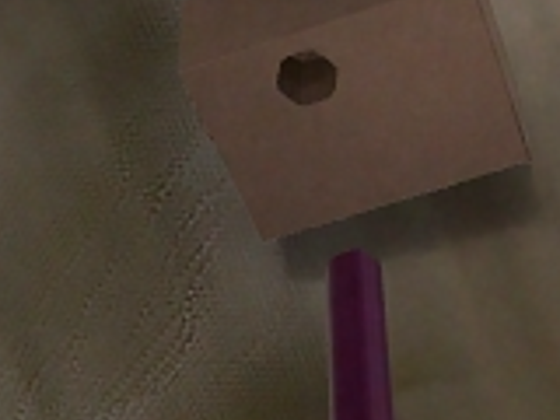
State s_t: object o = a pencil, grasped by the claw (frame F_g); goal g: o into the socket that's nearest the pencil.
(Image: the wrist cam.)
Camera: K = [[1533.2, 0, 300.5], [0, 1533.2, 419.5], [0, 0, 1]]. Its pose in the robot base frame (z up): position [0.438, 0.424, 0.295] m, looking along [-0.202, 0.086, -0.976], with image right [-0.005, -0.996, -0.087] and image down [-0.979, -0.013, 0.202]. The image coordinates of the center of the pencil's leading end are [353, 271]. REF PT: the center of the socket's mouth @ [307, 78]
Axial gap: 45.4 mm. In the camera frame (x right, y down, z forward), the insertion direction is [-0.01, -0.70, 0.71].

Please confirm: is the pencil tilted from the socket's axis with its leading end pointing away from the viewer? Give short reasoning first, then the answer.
If it were straight, the pencil would be seen about 39° from end-on
It's seen about 35° from end-on
Its tail end leans 39 - 35 = 4° toward the viewer, so its leading end points away from the viewer
So: yes
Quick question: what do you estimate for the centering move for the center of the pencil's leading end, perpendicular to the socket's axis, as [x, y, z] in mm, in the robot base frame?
[2.6, 5.8, 2.2]
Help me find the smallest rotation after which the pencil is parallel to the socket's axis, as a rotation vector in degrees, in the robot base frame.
[0, -4, 0]
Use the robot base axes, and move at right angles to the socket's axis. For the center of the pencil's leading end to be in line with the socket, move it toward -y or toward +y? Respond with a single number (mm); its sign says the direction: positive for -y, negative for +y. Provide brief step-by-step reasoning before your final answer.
Move to the right ≈ -5.9 mm, along [0.04, -1.00, -0.07]
Move away from the viewer ≈ -3.4 mm, along [-0.84, 0.01, -0.54]
y: -5.9 × -1.0 + -3.4 × 0.01 = 5.9 mm
So: -5.9
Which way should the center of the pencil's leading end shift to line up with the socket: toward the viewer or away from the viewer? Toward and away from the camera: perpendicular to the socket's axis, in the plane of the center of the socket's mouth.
toward
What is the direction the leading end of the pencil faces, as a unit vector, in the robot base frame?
[0.48, 0.08, -0.87]
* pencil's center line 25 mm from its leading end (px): [359, 383]
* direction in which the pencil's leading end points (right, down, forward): [-0.01, -0.65, 0.76]
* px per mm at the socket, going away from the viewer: 5.4
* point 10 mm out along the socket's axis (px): [307, 113]
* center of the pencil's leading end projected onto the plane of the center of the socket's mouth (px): [344, 95]
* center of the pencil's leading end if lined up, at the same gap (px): [310, 254]
